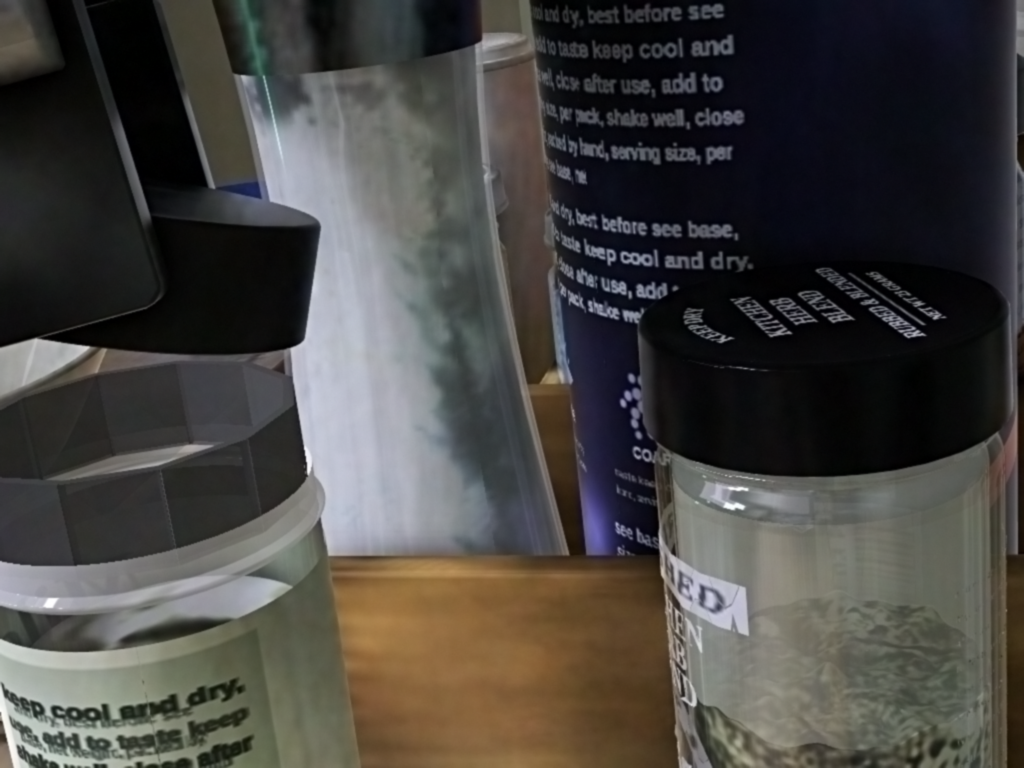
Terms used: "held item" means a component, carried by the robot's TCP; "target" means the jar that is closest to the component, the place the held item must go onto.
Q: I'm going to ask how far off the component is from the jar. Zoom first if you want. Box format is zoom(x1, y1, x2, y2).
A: zoom(0, 140, 440, 580)
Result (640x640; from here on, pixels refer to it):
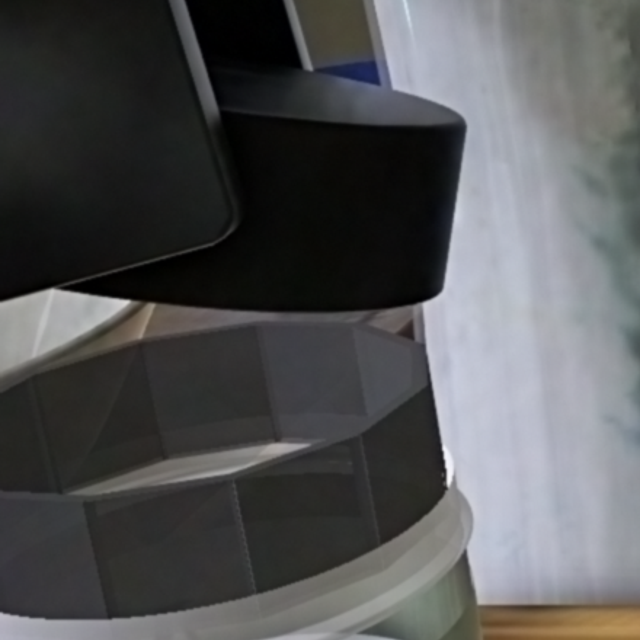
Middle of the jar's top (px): [181, 401]
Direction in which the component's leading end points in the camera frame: [-0.17, 0.97, 0.18]
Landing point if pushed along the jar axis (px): [185, 392]
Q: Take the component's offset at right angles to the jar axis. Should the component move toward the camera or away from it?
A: toward
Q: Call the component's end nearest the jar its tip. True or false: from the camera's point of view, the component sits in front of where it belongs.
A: False
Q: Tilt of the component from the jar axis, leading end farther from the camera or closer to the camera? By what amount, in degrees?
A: Closer, 3°
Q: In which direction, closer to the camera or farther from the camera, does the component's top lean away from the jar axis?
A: Farther
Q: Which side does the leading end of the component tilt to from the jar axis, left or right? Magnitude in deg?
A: Left, 18°
